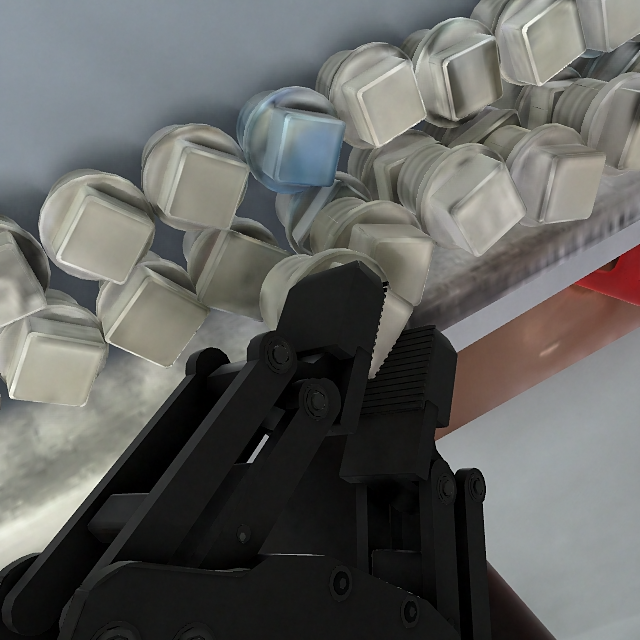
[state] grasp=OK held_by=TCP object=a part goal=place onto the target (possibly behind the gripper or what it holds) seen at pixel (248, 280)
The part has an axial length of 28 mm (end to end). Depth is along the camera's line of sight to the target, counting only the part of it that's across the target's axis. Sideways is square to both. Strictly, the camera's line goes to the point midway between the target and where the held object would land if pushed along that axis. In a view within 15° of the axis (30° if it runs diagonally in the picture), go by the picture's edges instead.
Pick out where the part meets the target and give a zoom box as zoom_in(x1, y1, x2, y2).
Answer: zoom_in(170, 110, 430, 370)
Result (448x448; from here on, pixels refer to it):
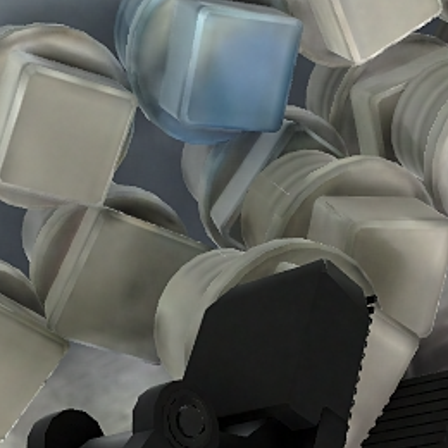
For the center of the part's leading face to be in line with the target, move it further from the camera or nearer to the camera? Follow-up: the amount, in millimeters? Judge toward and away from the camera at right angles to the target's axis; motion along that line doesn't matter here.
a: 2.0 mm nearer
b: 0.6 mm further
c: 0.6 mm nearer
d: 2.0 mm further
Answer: d
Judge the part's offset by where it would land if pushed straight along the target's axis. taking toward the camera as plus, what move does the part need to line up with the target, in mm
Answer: -2.0 mm
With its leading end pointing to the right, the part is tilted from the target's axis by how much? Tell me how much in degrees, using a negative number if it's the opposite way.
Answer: -12
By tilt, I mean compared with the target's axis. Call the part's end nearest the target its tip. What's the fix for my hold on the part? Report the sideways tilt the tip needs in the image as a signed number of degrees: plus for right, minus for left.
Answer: 12°
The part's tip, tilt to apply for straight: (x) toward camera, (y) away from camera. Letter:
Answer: x
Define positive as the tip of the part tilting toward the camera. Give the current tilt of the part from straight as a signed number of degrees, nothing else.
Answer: -4
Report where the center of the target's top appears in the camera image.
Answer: (136, 293)
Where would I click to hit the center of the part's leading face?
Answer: (215, 319)
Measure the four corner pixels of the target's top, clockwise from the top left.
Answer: (105, 207), (223, 252), (163, 370), (45, 335)
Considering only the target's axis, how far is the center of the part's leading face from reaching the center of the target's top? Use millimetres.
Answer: 22.0 mm
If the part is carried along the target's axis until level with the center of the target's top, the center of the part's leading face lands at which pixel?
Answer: (155, 258)
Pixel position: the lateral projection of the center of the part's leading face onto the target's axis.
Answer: (194, 357)
